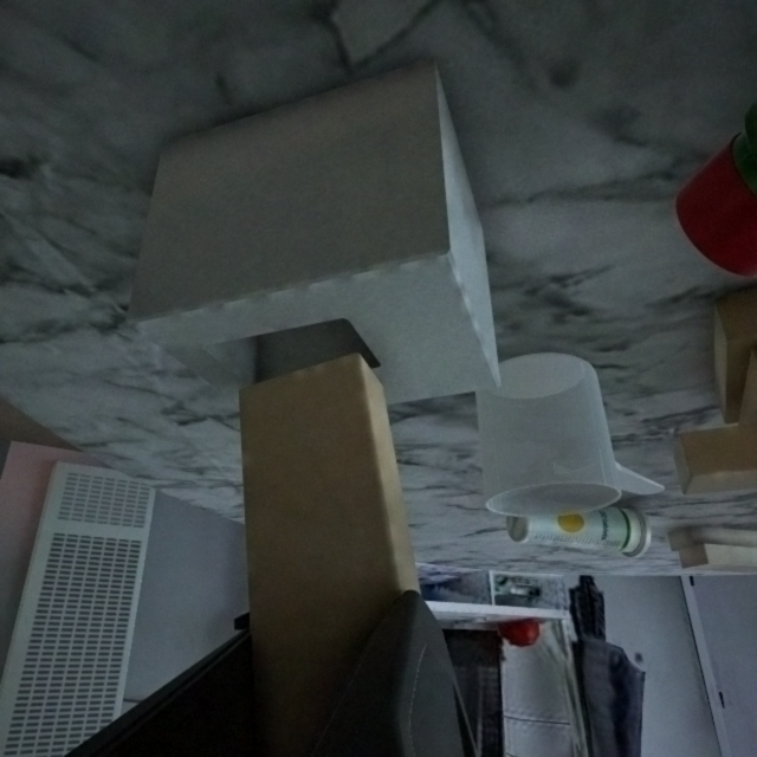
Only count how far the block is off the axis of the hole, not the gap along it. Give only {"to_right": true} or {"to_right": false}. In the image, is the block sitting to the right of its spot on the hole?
{"to_right": true}

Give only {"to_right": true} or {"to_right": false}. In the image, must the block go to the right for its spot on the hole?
{"to_right": false}

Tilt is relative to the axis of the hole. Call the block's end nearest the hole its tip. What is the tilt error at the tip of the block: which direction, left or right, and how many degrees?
Left, 7.9°

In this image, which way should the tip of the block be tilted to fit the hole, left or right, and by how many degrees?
Right, 7.9 degrees

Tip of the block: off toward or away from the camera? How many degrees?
Away, 4.1°

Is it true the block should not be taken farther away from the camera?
Yes

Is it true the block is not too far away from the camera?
No

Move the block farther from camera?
No

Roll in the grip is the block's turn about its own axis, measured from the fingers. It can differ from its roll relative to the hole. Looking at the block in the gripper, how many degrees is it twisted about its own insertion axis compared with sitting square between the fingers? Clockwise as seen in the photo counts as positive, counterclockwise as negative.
2.4°
